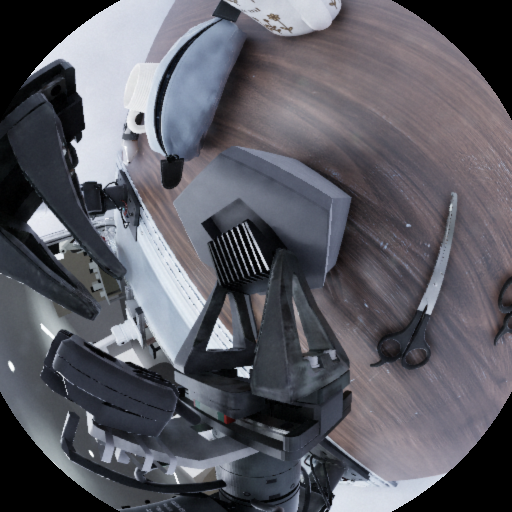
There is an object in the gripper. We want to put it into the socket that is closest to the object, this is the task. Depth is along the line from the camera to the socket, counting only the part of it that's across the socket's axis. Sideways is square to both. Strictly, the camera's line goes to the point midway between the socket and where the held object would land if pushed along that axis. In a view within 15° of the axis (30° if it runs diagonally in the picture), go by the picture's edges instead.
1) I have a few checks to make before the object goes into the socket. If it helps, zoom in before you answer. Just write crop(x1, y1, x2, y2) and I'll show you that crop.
crop(110, 170, 310, 370)
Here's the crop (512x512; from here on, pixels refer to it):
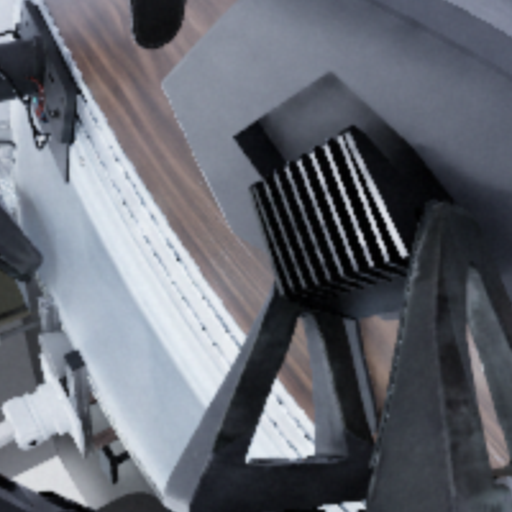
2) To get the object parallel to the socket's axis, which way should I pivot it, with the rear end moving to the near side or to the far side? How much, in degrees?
far side, 6 deg
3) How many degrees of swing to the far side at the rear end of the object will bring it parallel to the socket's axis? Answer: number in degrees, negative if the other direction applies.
+6
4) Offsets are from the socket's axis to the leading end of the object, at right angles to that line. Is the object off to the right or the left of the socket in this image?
The right
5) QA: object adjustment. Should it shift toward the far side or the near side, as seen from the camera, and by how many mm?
Near side, 4.0 mm
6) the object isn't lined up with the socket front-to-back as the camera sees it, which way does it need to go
forward, toward the camera
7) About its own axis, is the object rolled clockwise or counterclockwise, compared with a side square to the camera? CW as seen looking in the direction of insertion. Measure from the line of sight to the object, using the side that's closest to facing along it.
clockwise
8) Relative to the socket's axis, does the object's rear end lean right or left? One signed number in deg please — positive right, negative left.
0
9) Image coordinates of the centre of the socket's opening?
(345, 189)
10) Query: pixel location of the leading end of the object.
(363, 228)
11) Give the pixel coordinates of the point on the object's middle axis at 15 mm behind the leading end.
(341, 267)
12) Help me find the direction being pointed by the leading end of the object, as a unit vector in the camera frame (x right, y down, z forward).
[0.36, -0.64, 0.68]
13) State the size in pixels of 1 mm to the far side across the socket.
2.4
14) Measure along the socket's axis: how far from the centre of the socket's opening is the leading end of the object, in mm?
5.0 mm
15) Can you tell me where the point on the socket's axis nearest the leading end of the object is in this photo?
(337, 201)
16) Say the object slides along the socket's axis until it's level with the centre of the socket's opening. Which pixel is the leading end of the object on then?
(371, 215)
